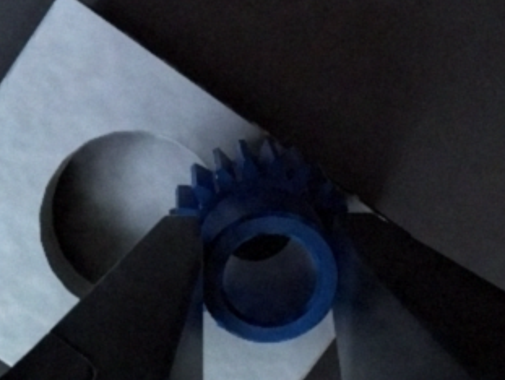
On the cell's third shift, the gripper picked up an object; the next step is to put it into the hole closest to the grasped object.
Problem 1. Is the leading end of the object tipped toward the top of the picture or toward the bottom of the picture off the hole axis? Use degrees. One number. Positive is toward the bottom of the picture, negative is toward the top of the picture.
-10
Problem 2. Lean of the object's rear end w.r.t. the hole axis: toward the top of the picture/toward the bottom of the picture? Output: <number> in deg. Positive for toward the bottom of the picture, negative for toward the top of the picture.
+10
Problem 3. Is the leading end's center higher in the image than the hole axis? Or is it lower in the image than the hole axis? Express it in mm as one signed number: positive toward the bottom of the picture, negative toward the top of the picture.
-1
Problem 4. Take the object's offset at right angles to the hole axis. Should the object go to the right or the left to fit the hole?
It should go to the left.
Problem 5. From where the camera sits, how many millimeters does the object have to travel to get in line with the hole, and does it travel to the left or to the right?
16 mm, to the left
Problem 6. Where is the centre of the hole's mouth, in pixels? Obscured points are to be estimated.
(132, 224)
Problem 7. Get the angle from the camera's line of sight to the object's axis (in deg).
19 degrees
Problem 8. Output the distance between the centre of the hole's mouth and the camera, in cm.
13.0 cm
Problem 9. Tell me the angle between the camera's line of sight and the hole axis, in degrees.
9 degrees
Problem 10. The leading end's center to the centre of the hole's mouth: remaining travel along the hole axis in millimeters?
Unclear when looking along the axis: probably 0 to 12 mm. A look from the side would settle it.
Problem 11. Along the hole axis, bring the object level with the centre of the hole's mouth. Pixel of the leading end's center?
(252, 219)
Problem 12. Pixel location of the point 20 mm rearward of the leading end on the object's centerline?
(269, 279)
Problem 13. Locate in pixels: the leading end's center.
(254, 223)
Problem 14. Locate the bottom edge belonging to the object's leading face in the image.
(252, 303)
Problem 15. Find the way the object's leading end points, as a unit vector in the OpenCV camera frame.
[-0.01, -0.33, 0.94]
